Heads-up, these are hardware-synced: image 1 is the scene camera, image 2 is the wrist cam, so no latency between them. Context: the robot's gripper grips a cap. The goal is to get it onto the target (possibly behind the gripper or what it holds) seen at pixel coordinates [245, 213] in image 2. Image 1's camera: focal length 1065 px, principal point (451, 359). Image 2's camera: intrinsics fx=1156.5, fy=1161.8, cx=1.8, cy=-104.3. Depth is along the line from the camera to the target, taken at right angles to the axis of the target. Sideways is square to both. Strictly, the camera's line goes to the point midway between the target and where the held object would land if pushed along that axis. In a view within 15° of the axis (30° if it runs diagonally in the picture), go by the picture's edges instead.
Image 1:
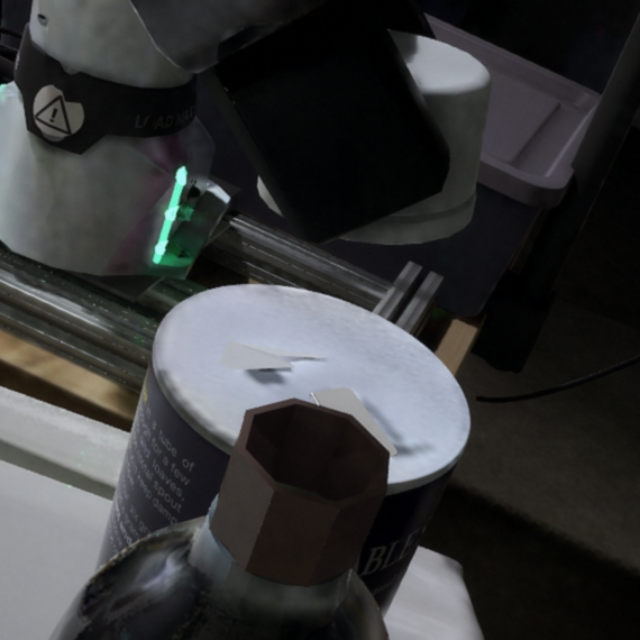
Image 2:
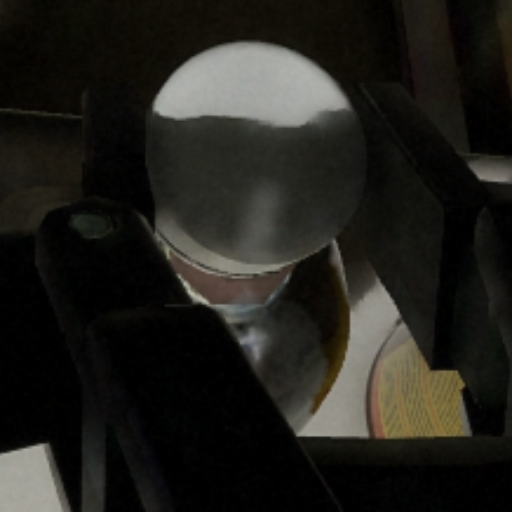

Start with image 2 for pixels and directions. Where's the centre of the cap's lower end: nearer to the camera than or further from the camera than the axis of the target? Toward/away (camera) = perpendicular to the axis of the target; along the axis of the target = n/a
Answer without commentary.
nearer
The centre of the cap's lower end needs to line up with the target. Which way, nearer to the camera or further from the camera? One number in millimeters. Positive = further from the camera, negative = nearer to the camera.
9.1
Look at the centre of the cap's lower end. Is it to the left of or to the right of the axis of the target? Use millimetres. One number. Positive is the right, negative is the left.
-4.8
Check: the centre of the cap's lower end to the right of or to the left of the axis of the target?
left
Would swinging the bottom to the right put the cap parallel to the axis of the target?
yes
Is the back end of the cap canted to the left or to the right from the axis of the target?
right
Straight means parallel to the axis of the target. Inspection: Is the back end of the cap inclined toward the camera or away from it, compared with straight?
The back end is inclined 10° toward the camera.
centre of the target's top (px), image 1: (316, 449)
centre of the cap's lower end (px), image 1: (366, 197)
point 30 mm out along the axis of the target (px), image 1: (377, 289)
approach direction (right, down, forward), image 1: [-0.35, 0.80, 0.49]
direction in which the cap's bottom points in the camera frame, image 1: [-0.15, 0.84, 0.51]
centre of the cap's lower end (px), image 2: (233, 168)
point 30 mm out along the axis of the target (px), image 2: (277, 155)
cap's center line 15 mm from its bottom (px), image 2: (253, 154)
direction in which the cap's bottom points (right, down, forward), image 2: [0.01, 0.35, 0.94]
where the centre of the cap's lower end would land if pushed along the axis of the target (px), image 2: (198, 242)
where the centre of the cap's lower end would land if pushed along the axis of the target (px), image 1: (291, 407)
